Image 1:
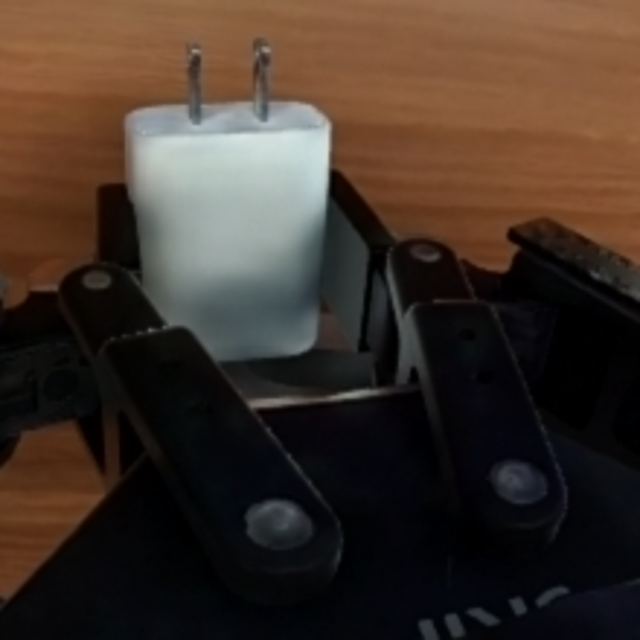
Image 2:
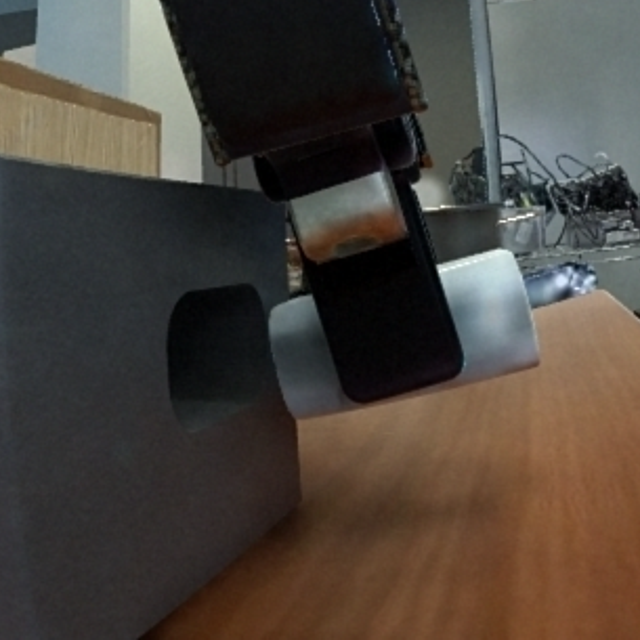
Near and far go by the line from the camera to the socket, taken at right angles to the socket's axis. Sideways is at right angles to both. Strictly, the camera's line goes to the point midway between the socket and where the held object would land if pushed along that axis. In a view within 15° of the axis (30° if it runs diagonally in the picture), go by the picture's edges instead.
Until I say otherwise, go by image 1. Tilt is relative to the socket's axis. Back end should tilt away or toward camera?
away

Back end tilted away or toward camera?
toward

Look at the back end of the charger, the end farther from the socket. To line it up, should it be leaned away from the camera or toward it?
Away

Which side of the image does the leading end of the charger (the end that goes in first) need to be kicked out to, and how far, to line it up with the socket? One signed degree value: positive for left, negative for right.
6°

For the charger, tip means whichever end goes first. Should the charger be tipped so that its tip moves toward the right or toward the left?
Its tip should move toward the left.

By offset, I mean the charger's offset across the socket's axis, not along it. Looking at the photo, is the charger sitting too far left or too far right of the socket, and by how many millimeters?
Too far left, 24.5 mm

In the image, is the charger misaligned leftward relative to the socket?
Yes

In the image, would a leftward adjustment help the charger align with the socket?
No
